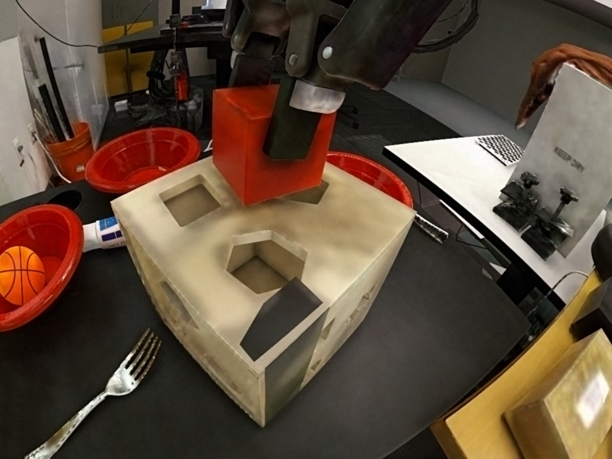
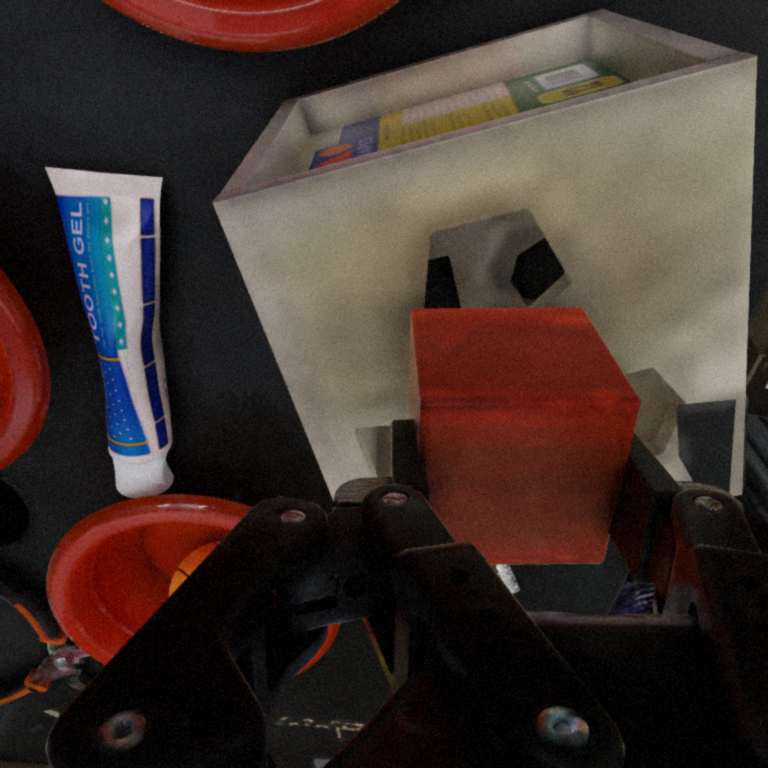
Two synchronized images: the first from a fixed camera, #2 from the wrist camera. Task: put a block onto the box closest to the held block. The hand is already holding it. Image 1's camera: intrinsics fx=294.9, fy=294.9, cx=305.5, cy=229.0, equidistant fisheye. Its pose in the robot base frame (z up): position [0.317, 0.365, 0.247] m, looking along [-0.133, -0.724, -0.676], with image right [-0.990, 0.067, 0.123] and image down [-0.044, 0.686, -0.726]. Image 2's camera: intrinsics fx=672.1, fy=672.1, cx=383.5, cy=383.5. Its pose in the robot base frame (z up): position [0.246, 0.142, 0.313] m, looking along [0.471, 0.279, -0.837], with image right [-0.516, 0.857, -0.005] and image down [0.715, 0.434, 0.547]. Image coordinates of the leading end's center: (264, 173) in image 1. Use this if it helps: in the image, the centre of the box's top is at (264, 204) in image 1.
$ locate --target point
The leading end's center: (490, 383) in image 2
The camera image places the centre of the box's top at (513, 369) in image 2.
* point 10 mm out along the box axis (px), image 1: (265, 190)
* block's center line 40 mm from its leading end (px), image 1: (271, 108)
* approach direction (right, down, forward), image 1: [-0.12, 0.73, 0.68]
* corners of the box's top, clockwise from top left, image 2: (209, 204), (761, 55), (744, 494), (358, 564)
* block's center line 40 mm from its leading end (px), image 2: (515, 473)
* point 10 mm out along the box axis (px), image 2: (518, 387)
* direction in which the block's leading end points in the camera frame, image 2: [-0.01, -0.52, 0.85]
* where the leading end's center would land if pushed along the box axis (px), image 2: (484, 357)
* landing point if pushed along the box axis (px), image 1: (263, 193)
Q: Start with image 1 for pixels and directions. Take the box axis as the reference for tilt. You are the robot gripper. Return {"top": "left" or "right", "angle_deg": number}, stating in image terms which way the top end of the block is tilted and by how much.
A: {"top": "right", "angle_deg": 2.0}
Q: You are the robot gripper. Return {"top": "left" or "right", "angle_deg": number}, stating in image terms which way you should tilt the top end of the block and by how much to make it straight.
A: {"top": "left", "angle_deg": 2.0}
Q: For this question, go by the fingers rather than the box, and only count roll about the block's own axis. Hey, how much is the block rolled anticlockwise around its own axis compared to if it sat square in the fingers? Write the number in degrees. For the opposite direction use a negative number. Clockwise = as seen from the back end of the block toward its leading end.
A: 1.5
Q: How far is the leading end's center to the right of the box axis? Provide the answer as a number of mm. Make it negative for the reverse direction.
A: -1
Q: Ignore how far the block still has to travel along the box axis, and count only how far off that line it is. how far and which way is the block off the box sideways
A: 1 mm left
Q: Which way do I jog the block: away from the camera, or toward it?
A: toward
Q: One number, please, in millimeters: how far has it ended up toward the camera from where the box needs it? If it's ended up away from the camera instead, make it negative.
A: -10 mm
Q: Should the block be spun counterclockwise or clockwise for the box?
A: Counterclockwise
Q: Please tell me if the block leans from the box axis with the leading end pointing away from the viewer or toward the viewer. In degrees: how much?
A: toward, 0.2°
